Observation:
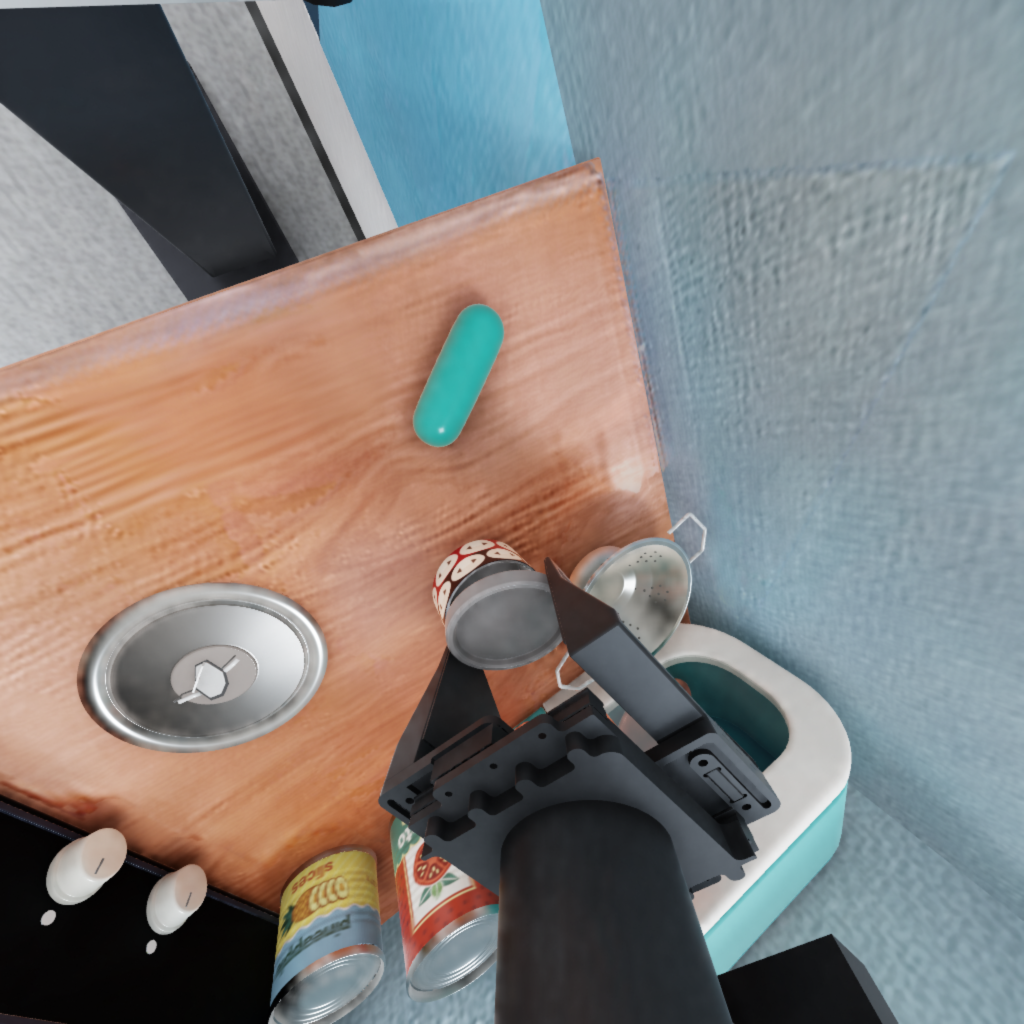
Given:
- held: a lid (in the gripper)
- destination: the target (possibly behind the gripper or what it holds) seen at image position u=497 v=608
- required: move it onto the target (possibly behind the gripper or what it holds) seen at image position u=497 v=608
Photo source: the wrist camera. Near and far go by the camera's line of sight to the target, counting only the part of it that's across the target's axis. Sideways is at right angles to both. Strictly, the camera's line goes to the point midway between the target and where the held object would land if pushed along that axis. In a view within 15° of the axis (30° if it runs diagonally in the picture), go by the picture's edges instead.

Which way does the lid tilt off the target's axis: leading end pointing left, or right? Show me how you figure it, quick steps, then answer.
Leading end at (508, 616)
10 mm back along its center line: (512, 631)
If it were straight, that would be at (516, 627)
The difference has a component of 5.6 px left
At about 1.99 px/mm, that's 5.6 / 1.99 = 2.8 mm
Its tail end leans asin(2.8 / 10) = 16° that way, so its leading end points right
Answer: Right
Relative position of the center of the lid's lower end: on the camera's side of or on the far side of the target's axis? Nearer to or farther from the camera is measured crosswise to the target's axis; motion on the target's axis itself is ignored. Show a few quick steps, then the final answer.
Leading end at (508, 616), target at (497, 608)
Gap along the axis ≈ 19.3 mm
Pushed straight on, it lands at (494, 598)
Its miss has a component of 9.6 px towards the camera
Scale that way ≈ 1.35 px/mm
Offset = 9.6 / 1.35 = 7.1 mm
Answer: Camera's side
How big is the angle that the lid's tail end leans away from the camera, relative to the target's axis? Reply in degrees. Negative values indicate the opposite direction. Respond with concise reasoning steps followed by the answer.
Leading end at (508, 616)
10 mm back along its center line: (512, 631)
If it were straight, that would be at (516, 627)
The difference has a component of 1.7 px away from the camera
At about 1.46 px/mm, that's 1.7 / 1.46 = 1.2 mm
Its tail end leans asin(1.2 / 10) = 7° that way, so its leading end points towards the camera
Answer: 7
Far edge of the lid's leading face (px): (532, 647)
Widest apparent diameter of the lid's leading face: 127 px
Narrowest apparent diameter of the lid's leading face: 83 px
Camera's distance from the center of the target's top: 22.3 cm
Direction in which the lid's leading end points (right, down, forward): [-0.21, -0.54, 0.81]
